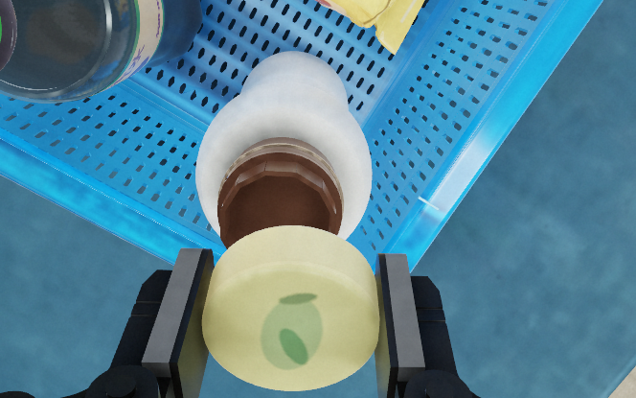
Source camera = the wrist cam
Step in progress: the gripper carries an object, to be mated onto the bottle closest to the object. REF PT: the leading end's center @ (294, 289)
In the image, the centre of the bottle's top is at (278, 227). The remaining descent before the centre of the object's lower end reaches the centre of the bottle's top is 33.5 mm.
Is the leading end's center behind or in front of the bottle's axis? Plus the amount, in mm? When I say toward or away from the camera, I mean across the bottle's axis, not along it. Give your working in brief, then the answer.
Leading end at (294, 289), bottle at (278, 227)
Gap along the axis ≈ 33.5 mm
Pushed straight on, it lands at (296, 238)
Its miss has a component of 10.1 px away from the viewer
Scale that way ≈ 3.22 px/mm
Offset = 10.1 / 3.22 = 3.1 mm
Answer: Behind, 3.1 mm

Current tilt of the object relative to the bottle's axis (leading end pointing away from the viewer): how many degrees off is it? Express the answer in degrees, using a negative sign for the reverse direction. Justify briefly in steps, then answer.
If it were straight, the object would be seen about 26° from end-on
It's seen about 42° from end-on
Its tail end leans 42 - 26 = 16° away from the viewer, so its leading end points toward the viewer
Answer: -16
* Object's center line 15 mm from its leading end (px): (291, 334)
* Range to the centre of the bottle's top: 18.1 cm
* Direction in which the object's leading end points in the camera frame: [-0.04, -0.58, 0.81]
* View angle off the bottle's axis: 20°
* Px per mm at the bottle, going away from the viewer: 3.2
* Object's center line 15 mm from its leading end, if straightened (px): (292, 319)
